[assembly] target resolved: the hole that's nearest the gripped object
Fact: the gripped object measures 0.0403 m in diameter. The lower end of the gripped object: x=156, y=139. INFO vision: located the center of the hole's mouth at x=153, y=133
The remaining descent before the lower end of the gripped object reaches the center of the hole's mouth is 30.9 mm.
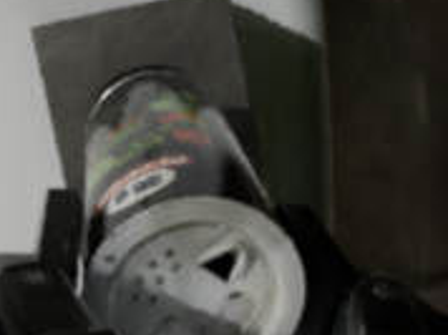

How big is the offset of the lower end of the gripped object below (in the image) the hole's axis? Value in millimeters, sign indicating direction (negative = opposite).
-3.3
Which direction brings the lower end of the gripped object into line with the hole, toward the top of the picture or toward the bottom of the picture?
down
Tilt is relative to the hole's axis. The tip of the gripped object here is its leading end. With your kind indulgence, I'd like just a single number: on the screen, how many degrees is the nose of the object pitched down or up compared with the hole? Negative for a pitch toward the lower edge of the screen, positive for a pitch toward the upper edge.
+9°
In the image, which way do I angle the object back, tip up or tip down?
Tip down
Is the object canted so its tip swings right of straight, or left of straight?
Left
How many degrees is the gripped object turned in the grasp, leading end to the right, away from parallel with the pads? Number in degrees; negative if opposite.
2
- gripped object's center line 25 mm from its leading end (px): x=163, y=170
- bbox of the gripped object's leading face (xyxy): [84, 69, 226, 205]
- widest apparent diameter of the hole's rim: 134 px
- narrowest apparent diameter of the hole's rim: 132 px
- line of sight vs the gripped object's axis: 19 deg
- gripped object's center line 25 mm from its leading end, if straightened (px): x=160, y=156
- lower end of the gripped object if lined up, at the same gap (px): x=157, y=150
